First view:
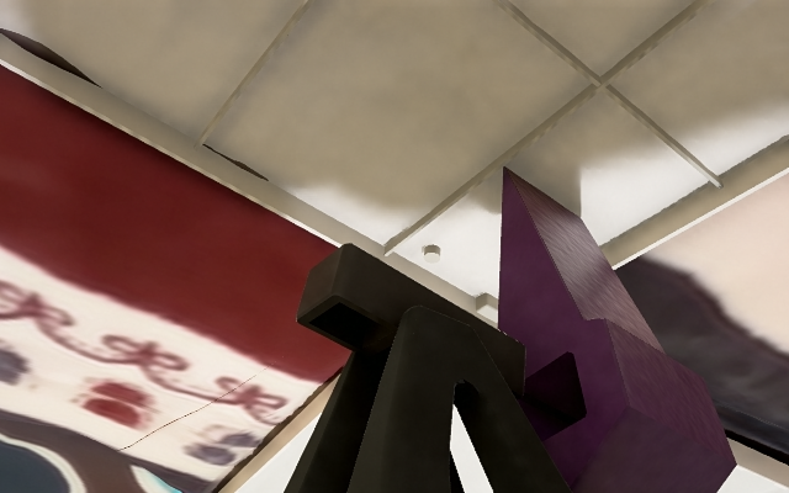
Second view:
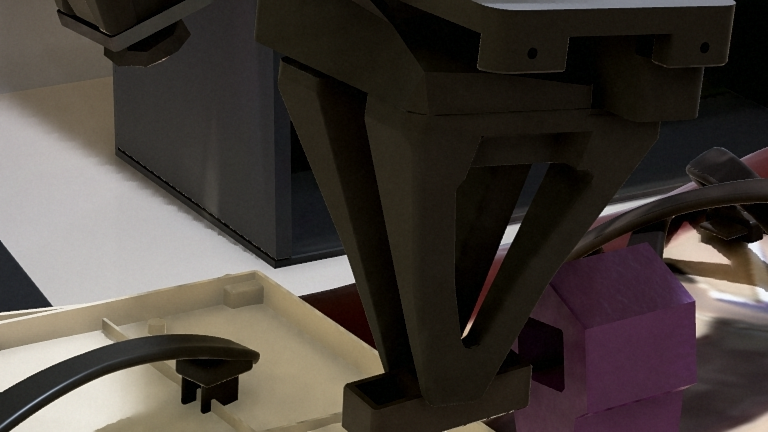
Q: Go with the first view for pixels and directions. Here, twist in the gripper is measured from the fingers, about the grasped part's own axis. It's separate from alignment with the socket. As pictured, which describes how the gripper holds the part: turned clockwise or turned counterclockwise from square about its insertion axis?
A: It's held turned clockwise from square.

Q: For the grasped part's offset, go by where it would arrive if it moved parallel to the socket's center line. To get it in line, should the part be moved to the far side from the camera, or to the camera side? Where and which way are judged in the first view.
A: To the camera side, 3.4 mm.

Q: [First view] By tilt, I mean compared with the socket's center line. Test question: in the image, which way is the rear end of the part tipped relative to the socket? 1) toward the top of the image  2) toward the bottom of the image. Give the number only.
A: 1

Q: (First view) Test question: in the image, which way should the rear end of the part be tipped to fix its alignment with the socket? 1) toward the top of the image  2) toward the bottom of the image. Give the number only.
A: 2

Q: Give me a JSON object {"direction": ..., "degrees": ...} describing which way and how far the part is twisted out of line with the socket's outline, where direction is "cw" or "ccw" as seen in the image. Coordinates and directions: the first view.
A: {"direction": "cw", "degrees": 12}

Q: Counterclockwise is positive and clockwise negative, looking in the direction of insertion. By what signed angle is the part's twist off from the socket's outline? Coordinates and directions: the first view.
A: -12°
